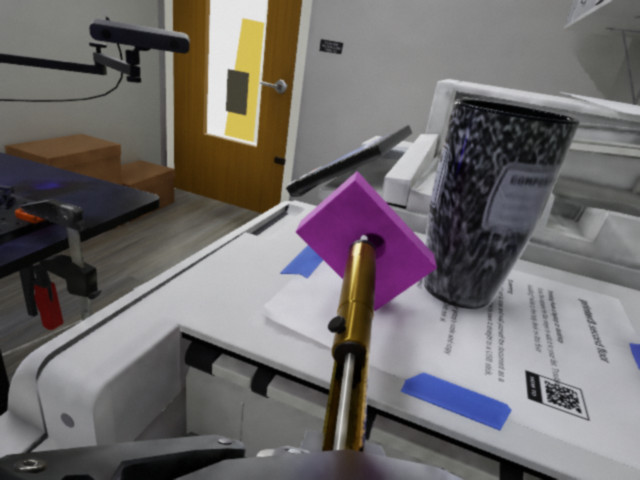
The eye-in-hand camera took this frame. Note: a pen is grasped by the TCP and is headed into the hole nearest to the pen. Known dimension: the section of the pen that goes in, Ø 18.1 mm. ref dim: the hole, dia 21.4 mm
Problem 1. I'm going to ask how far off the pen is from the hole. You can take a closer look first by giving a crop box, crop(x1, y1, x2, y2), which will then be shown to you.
crop(310, 190, 410, 290)
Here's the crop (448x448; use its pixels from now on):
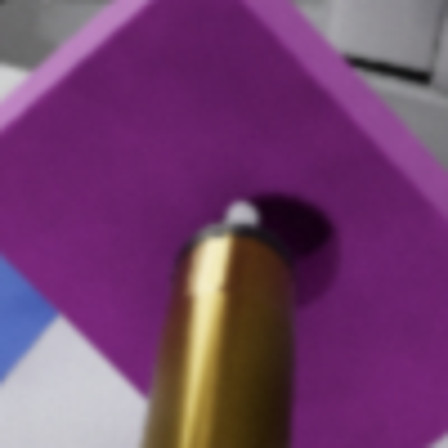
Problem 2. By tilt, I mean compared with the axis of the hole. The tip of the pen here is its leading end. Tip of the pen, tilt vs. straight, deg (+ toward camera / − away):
3°
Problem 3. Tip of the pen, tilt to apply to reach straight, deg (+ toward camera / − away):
-3°
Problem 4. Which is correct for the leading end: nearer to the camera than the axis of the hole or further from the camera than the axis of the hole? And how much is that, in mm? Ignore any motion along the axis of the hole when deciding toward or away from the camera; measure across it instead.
nearer, 6.4 mm
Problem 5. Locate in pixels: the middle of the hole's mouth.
[275, 254]
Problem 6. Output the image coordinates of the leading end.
[242, 216]
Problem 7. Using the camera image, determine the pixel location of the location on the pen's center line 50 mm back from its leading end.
[223, 378]
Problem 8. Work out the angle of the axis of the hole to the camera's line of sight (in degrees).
25 deg
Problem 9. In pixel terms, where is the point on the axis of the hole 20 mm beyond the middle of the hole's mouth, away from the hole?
[271, 309]
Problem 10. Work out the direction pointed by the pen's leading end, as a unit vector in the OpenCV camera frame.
[0.15, -0.45, 0.88]
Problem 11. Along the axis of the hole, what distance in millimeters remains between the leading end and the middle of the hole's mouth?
0.4 mm
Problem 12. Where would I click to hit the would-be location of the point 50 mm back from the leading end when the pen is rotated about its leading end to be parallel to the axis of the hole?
[225, 363]
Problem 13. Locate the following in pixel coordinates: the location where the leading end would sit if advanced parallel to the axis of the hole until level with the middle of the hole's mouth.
[242, 215]
